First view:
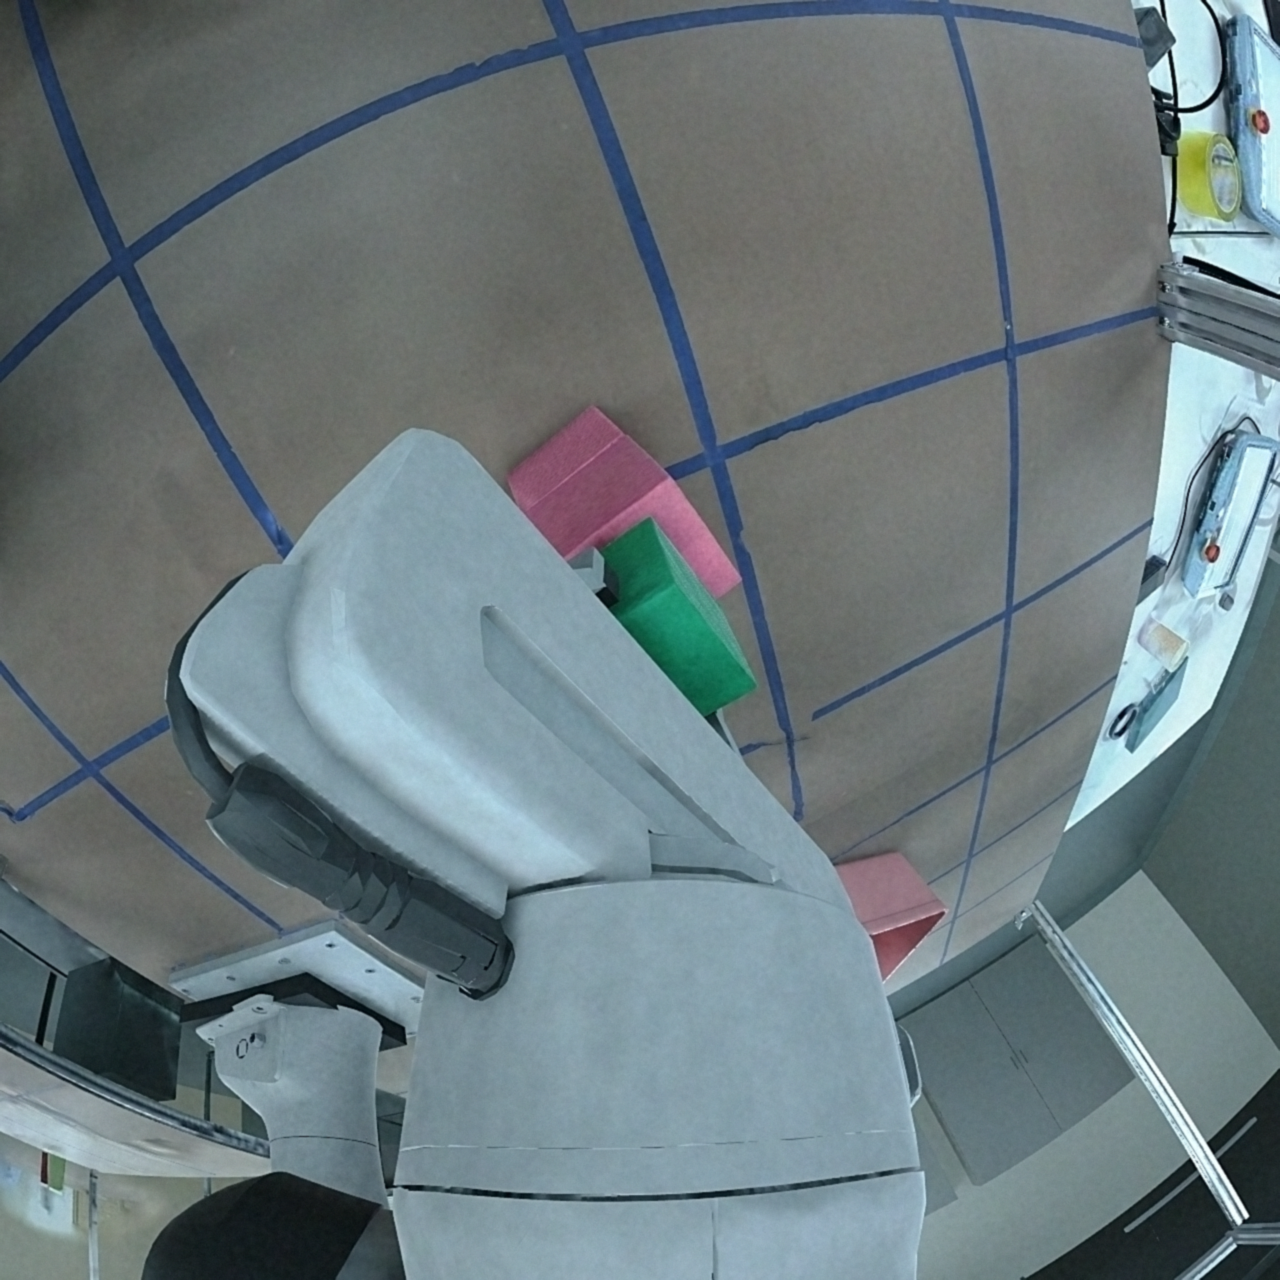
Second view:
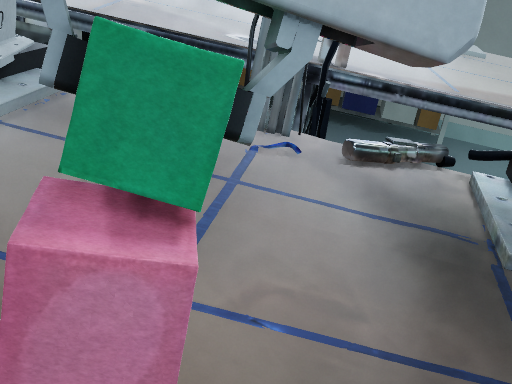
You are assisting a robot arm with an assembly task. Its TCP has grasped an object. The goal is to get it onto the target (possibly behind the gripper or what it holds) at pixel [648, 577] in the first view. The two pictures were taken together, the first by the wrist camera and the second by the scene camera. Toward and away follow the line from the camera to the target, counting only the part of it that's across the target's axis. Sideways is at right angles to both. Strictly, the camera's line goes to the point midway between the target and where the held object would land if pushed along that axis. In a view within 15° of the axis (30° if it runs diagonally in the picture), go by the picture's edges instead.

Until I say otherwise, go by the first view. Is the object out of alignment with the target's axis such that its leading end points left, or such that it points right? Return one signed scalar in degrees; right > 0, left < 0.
9

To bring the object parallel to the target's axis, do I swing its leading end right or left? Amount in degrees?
9 deg left

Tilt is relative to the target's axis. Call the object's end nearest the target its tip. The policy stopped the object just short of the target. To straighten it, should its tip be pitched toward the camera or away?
Its tip should be pitched toward the camera.

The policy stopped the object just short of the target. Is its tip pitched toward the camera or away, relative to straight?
Its tip is pitched away from the camera.

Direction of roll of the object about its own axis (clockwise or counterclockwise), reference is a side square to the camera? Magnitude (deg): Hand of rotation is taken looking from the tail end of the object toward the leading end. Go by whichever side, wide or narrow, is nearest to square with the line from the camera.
28 deg counterclockwise

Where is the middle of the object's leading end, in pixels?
[629, 602]

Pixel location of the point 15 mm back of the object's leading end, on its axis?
[633, 623]

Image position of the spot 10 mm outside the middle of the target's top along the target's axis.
[656, 590]

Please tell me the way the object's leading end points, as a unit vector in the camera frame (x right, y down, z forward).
[-0.09, -0.53, 0.84]

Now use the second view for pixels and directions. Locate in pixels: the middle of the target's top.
[113, 216]

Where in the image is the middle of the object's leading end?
[132, 175]

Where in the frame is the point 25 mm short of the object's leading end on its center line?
[152, 107]

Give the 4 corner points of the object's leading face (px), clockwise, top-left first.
[72, 143], [191, 178], [201, 213], [57, 171]

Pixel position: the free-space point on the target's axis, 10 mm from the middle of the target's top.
[117, 189]

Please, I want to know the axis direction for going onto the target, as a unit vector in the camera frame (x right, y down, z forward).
[-0.20, 0.92, 0.33]

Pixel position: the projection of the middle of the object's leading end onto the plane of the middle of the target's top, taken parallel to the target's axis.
[127, 206]

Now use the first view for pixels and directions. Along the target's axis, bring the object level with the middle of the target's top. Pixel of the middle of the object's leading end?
[621, 587]
